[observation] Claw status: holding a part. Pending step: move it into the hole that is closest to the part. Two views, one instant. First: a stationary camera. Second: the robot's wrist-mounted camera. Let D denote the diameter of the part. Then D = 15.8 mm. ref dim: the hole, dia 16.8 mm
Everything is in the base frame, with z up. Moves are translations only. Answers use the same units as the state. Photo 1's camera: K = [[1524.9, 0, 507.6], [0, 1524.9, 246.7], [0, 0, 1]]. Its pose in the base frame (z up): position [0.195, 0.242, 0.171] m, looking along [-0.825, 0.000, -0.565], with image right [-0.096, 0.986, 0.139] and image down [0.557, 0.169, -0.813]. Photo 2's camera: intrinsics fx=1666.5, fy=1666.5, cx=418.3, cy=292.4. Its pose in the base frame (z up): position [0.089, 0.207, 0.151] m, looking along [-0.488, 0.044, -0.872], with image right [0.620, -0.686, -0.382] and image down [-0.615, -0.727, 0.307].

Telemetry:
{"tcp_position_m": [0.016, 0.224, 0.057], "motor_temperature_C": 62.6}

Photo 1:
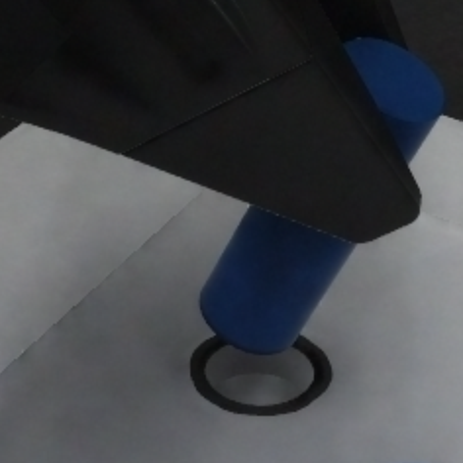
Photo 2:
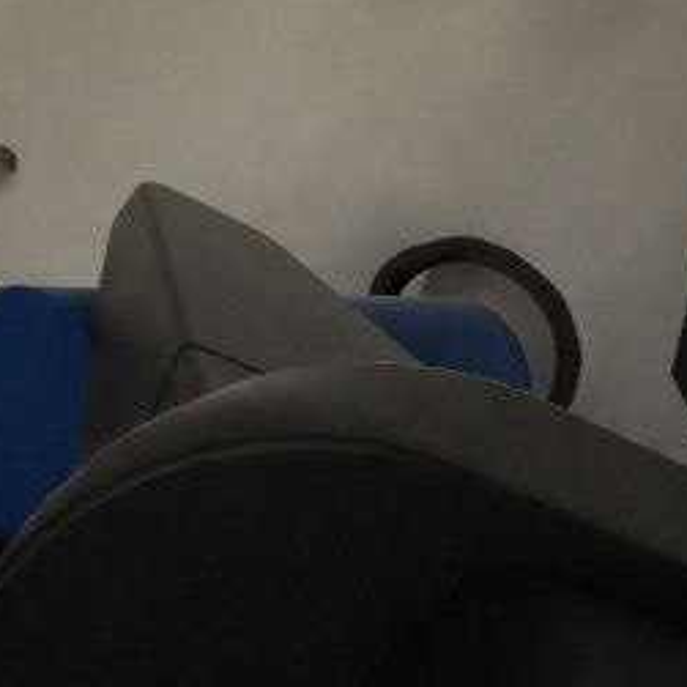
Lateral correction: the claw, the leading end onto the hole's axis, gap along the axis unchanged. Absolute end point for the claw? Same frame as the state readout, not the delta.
[0.013, 0.226, 0.057]

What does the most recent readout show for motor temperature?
62.6 C

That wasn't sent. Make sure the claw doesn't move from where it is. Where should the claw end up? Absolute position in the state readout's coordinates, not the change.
[0.016, 0.224, 0.057]
